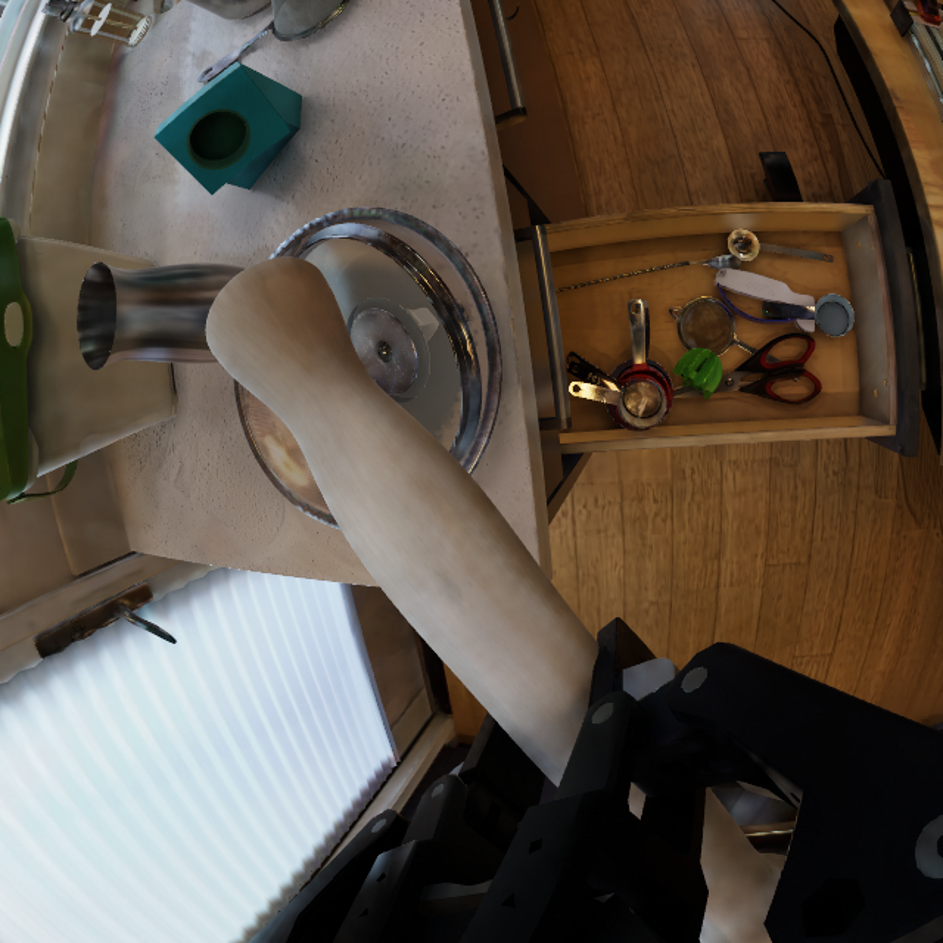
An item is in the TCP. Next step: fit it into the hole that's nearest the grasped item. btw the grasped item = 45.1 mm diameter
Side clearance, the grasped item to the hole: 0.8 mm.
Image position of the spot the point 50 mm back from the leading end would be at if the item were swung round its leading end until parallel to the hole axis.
[296, 410]
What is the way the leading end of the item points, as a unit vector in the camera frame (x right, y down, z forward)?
[-0.62, -0.76, 0.21]
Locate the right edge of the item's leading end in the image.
[318, 278]
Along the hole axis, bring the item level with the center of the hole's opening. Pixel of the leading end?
[222, 141]
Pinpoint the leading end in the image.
[264, 309]
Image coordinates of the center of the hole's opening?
[218, 139]
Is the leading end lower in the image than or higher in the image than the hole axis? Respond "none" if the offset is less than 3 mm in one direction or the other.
none
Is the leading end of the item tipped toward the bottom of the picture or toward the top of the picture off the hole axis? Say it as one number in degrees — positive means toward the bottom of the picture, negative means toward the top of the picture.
-11
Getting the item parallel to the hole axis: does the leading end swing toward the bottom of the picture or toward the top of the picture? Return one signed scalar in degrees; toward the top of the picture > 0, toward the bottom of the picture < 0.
-11
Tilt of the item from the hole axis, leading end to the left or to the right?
Left
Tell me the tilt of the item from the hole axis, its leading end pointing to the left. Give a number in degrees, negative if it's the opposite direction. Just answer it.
+11
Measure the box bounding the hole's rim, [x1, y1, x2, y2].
[188, 111, 248, 167]
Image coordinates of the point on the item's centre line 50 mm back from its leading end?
[336, 412]
